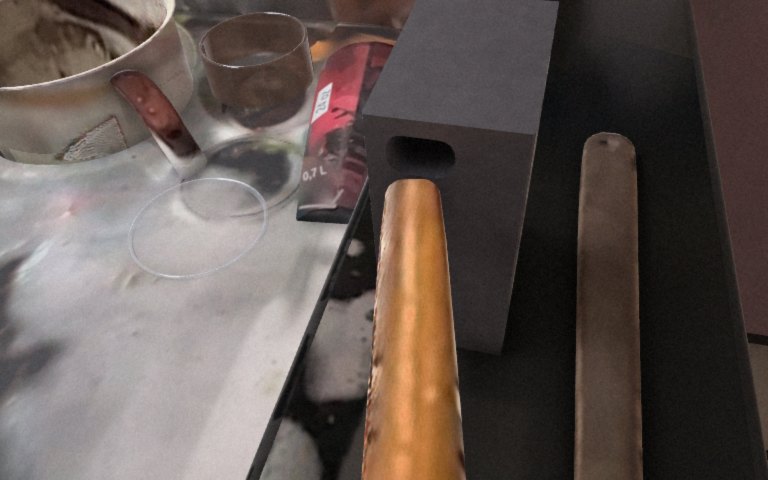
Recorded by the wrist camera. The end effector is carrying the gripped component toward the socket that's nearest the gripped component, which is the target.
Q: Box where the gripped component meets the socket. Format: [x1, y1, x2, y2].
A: [240, 90, 570, 420]
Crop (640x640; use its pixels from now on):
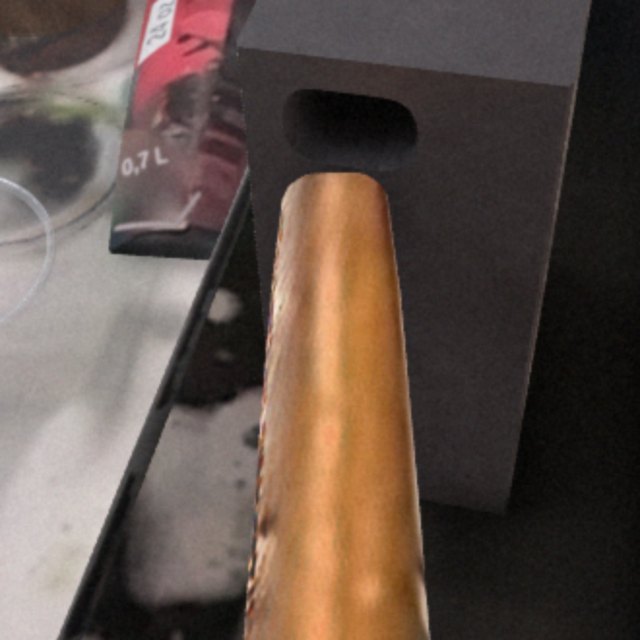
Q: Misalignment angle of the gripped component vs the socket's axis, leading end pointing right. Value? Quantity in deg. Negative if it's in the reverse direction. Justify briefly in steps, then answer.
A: Leading end at (335, 197)
30 mm back along its center line: (336, 442)
If it were straight, that would be at (254, 427)
The difference has a component of 82.7 px right
At about 11.45 px/mm, that's 82.7 / 11.45 = 7.2 mm
Its rear end leans asin(7.2 / 30) = 14° that way, so its leading end points left
Answer: -14
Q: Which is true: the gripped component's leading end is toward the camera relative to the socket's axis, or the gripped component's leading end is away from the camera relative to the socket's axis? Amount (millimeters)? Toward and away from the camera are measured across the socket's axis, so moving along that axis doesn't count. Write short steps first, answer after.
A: Leading end at (335, 197), socket at (349, 131)
Gap along the axis ≈ 7.1 mm
Pushed straight in, it lands at (350, 153)
Its miss has a component of 20.2 px away from the camera
Scale that way ≈ 7.03 px/mm
Offset = 20.2 / 7.03 = 2.9 mm
Answer: 2.9 mm away
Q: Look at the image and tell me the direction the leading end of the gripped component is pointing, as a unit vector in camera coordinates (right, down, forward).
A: [0.03, -0.77, 0.64]
